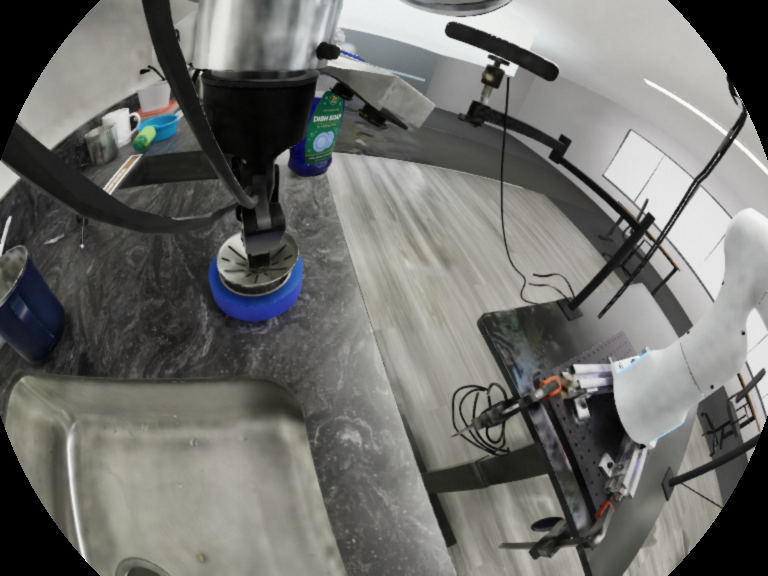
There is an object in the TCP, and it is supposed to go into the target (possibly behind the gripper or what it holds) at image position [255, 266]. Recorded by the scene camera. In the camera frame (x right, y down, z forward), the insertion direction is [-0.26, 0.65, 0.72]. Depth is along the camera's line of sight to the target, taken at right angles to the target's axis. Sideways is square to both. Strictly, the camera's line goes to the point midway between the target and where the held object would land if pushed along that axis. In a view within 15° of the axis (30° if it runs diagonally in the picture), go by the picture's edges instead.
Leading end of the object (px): (259, 265)
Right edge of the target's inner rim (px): (289, 263)
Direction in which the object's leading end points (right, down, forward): [-0.21, 0.63, 0.75]
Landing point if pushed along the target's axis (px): (259, 271)
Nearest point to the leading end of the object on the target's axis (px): (254, 260)

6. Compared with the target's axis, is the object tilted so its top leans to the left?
Yes

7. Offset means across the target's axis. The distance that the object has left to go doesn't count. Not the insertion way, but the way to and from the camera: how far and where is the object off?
7.1 mm too close to the camera

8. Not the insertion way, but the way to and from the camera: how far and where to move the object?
7.1 mm farther from the camera
